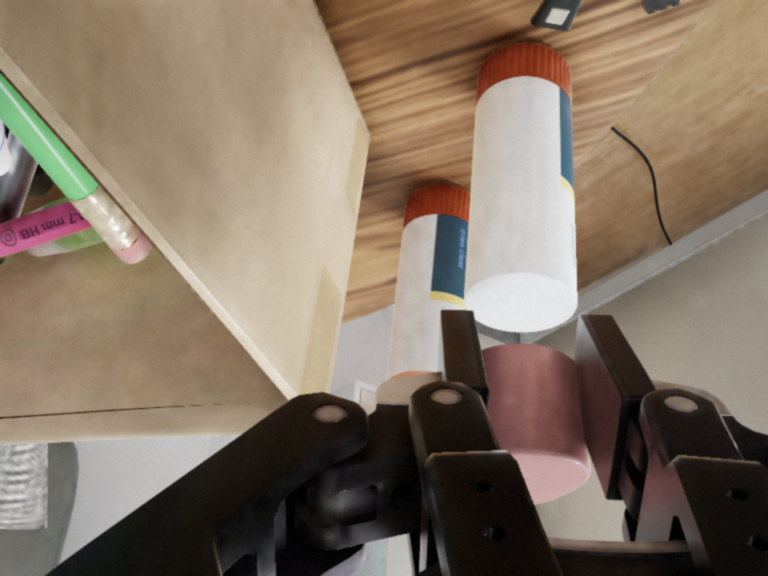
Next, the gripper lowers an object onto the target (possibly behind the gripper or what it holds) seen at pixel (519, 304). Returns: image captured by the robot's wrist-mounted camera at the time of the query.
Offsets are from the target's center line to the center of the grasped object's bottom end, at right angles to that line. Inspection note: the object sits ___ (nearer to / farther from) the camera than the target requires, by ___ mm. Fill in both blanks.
Nearer to, 2.8 mm

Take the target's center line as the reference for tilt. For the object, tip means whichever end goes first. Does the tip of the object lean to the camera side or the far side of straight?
It leans to the far side, by 4°.

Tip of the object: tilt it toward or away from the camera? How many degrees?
Toward, 4°

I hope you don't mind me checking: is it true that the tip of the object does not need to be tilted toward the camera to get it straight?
No

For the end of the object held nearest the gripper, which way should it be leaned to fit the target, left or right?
left
